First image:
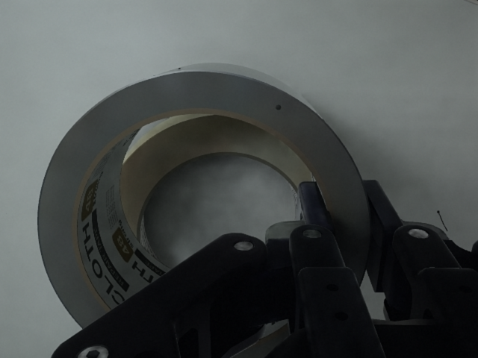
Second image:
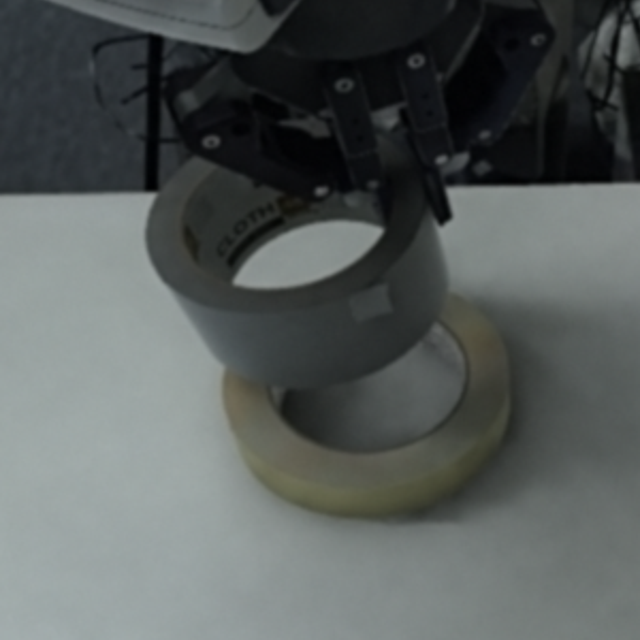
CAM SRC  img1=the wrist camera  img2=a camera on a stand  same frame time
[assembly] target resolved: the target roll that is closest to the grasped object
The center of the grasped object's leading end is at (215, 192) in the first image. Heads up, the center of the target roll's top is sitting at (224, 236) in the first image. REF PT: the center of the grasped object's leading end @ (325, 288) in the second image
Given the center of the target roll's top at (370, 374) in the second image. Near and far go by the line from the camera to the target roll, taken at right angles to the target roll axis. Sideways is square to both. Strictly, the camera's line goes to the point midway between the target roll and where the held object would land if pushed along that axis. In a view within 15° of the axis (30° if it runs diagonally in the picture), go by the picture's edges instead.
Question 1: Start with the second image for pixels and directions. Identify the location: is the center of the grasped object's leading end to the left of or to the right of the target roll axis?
left
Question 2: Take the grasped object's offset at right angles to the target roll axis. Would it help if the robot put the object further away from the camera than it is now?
No
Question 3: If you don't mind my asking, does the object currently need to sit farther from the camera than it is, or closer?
closer
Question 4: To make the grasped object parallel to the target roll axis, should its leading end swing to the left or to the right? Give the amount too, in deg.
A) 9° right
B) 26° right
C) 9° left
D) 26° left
C
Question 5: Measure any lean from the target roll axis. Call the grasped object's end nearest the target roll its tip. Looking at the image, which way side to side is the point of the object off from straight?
Right
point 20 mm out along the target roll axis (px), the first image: (229, 254)
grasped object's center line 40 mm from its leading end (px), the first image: (205, 229)
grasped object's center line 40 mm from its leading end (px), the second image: (296, 225)
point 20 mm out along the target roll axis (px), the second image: (366, 346)
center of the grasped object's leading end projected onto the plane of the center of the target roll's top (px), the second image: (333, 327)
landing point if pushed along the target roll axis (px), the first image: (211, 174)
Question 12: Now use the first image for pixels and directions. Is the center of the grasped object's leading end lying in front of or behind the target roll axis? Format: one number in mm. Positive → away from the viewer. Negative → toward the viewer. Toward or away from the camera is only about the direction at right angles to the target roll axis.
-31.0
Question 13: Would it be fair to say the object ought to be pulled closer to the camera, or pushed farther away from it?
pushed
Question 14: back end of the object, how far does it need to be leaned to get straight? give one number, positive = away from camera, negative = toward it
+3°
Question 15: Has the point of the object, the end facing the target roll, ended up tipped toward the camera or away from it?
Away from it
